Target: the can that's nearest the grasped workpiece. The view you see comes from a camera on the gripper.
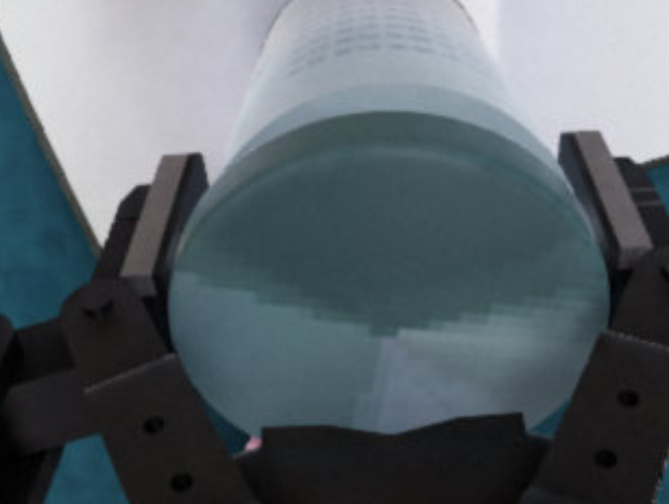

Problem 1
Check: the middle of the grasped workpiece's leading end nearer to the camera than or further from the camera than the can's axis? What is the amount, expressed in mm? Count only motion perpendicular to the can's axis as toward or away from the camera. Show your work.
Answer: Leading end at (388, 295), can at (393, 272)
Gap along the axis ≈ 8.0 mm
Pushed straight on, it lands at (386, 270)
Its miss has a component of 2.9 px nearer to the camera
Scale that way ≈ 5.28 px/mm
Offset = 2.9 / 5.28 = 0.5 mm
So: 0.5 mm nearer

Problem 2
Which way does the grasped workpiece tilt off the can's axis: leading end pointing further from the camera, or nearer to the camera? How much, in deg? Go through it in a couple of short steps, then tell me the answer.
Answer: Leading end at (388, 295)
10 mm back along its center line: (389, 340)
If it were straight, that would be at (390, 330)
The difference has a component of 10.3 px further from the camera
At about 5.64 px/mm, that's 10.3 / 5.64 = 1.8 mm
Its rear end leans asin(1.8 / 10) = 10° that way, so its leading end points nearer to the camera
So: 10° nearer

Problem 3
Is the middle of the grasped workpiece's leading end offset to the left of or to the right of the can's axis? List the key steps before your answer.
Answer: Leading end at (388, 295), can at (393, 272)
Gap along the axis ≈ 8.0 mm
Pushed straight on, it lands at (386, 270)
Its miss has a component of 6.5 px to the left
Scale that way ≈ 6.06 px/mm
Offset = 6.5 / 6.06 = 1.1 mm
So: Left

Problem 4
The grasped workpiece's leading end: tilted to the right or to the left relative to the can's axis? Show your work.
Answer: Leading end at (388, 295)
10 mm back along its center line: (389, 340)
If it were straight, that would be at (390, 330)
The difference has a component of 1.9 px to the left
At about 6.81 px/mm, that's 1.9 / 6.81 = 0.3 mm
Its rear end leans asin(0.3 / 10) = 2° that way, so its leading end points to the right
So: Right
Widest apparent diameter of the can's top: 388 px
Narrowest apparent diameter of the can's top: 339 px
